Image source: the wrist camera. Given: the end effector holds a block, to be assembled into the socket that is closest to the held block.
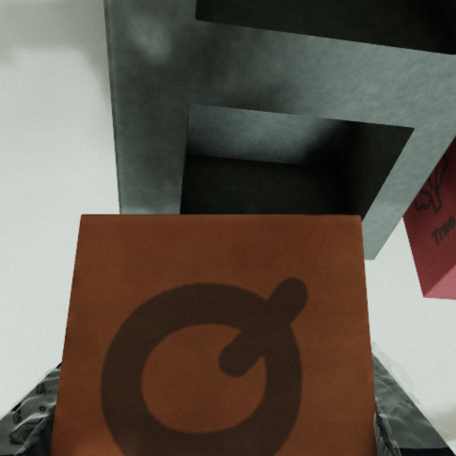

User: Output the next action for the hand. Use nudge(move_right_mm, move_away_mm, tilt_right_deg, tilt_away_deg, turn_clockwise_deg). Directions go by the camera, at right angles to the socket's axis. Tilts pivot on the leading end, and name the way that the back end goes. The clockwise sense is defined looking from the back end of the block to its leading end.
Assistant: nudge(13.5, 5.7, 1, -19, 9)

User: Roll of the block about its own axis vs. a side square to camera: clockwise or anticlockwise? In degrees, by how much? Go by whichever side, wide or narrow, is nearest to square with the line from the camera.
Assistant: Anticlockwise, 3°
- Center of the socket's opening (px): (283, 185)
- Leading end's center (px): (228, 241)
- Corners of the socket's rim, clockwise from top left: (188, 103), (415, 127), (350, 242), (178, 231)
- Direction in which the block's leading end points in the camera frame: [-0.02, -0.93, 0.37]
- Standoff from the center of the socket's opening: 19.8 mm
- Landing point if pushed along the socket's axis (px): (230, 173)
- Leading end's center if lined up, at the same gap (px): (288, 252)
